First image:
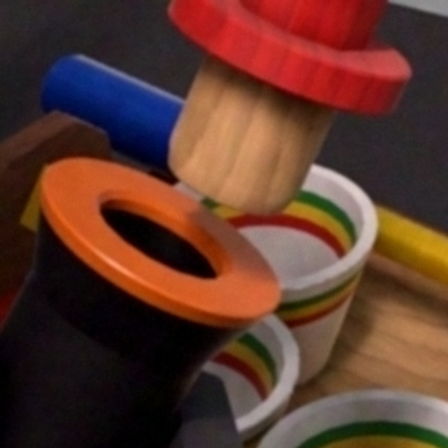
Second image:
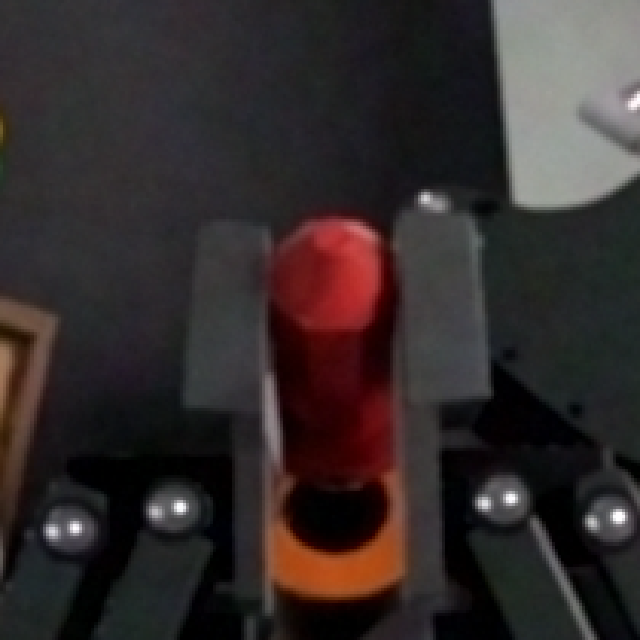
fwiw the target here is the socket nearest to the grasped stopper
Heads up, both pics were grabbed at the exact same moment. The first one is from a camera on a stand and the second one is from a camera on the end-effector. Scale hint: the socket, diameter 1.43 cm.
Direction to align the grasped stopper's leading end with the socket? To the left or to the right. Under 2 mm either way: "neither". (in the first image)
left
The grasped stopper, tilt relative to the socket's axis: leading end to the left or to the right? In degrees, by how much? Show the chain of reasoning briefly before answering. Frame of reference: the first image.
Leading end at (225, 187)
10 mm back along its center line: (265, 97)
If it were straight, that would be at (274, 102)
The difference has a component of 11.0 px to the left
At about 10.21 px/mm, that's 11.0 / 10.21 = 1.1 mm
Its rear end leans asin(1.1 / 10) = 6° that way, so its leading end points to the right
=> right, 6 deg
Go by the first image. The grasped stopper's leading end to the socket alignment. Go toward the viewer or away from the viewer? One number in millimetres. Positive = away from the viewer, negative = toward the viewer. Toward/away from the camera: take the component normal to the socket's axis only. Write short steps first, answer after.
The first image: leading end at (225, 187), socket at (164, 233)
The second image: leading end at (336, 448), socket at (332, 504)
Let g be the gap along the axis, d the offset away from the first image's camera, and s the offset to the right in the first image
s ≈ 3.1 mm
In the first image it looks 7.0 mm out along the axis: 0.93 g + 0.36 d = 7.0
In the second image it looks 0.9 mm across the axis (right is positive): -0.93 d - 0.37 s = 0.9
Solving: g = 8.4 mm, d = -2.2 mm
=> 2.2
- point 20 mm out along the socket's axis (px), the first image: (258, 67)
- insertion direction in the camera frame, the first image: [-0.45, 0.76, 0.47]
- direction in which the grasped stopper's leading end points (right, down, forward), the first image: [-0.36, 0.82, 0.44]
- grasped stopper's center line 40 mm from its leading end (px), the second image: (333, 270)
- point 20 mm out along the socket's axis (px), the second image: (329, 421)
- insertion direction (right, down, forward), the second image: [-0.10, 0.66, 0.74]
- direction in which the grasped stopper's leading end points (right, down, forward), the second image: [-0.11, 0.57, 0.81]
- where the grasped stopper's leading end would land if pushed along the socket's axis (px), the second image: (337, 481)
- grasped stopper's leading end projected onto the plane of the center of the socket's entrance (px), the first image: (186, 255)
